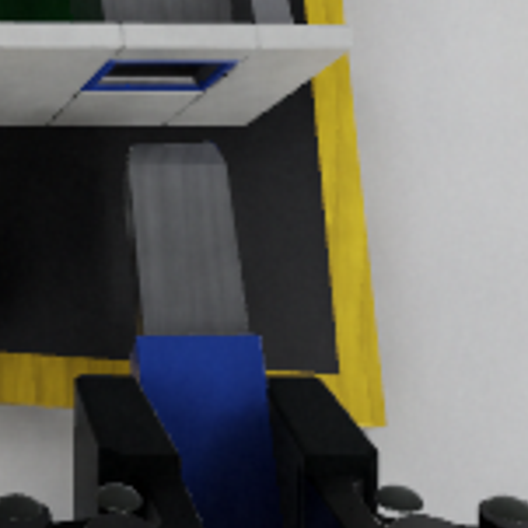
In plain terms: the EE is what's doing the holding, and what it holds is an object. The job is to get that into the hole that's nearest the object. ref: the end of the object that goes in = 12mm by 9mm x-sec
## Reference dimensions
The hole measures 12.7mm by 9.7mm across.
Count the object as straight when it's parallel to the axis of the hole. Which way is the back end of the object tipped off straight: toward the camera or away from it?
The back end is tipped toward the camera.
